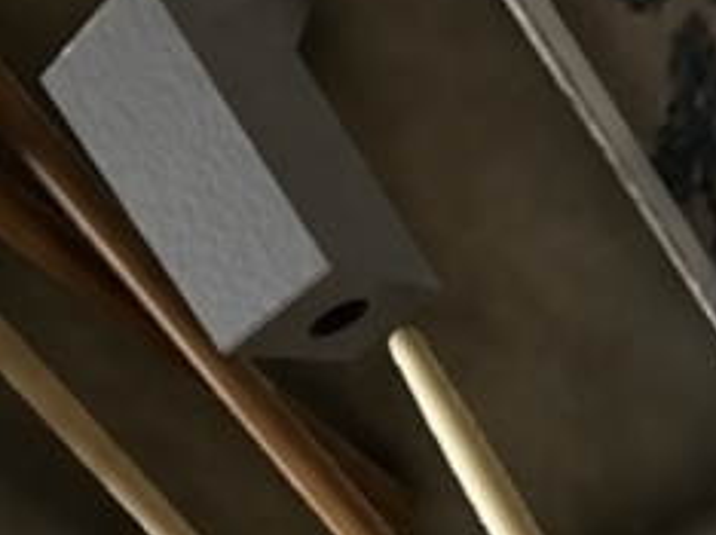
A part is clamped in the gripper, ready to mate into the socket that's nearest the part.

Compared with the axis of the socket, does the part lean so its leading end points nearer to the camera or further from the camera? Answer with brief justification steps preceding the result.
If it were straight, the part would be seen about 75° from end-on
It's seen about 57° from end-on
Its rear end leans 75 - 57 = 18° nearer to the camera, so its leading end points further from the camera
So: Further
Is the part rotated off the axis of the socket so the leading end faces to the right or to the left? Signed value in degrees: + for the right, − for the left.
3
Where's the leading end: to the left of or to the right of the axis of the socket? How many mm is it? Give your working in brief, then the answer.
Leading end at (401, 335), socket at (339, 318)
Gap along the axis ≈ 4.9 mm
Pushed straight in, it lands at (377, 297)
Its miss has a component of 43.8 px to the right
Scale that way ≈ 8.65 px/mm
Offset = 43.8 / 8.65 = 5.1 mm
So: Right, 5.1 mm
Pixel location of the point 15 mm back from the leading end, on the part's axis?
(462, 440)
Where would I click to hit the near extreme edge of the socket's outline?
(332, 308)
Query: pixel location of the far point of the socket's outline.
(345, 327)
